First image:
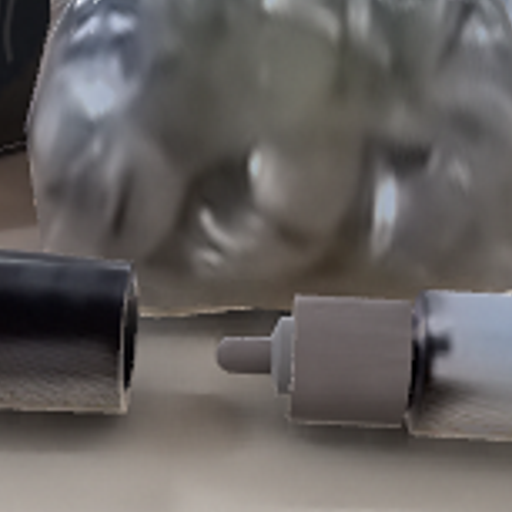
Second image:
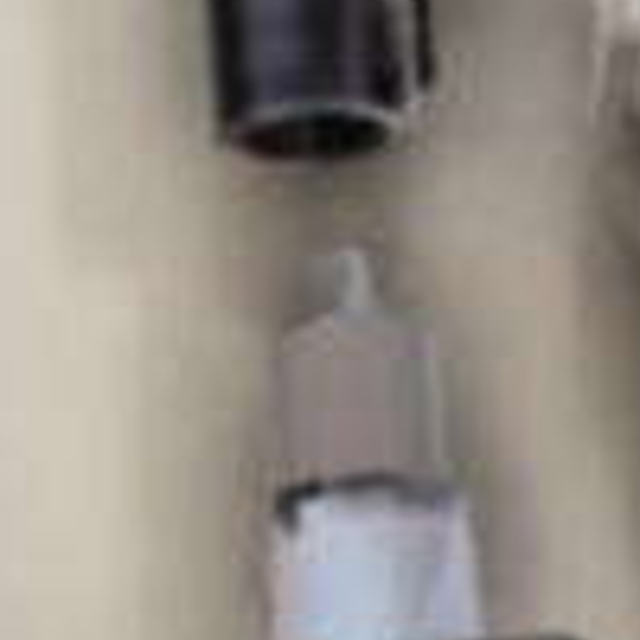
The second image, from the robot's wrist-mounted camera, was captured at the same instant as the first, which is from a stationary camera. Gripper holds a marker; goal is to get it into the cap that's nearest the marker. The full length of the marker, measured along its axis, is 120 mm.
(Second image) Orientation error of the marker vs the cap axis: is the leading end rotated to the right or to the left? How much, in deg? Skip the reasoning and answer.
1° left
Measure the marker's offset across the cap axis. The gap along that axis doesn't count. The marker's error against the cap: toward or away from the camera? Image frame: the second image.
Away
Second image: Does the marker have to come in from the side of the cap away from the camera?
Yes
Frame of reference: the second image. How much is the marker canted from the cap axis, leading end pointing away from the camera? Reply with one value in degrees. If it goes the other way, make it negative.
1
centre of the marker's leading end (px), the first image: [214, 354]
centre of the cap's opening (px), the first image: [129, 339]
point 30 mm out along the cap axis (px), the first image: [372, 357]
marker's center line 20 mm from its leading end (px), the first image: [374, 363]
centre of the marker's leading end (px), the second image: [339, 247]
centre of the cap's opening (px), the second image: [314, 136]
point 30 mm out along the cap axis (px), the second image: [333, 445]
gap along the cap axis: 10.6 mm
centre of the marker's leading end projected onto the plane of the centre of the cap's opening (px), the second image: [333, 141]
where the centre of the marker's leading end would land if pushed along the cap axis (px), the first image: [130, 348]
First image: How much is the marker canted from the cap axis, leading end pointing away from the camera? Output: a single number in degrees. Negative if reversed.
-1
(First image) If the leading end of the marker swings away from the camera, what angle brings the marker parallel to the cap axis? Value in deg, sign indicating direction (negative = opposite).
1
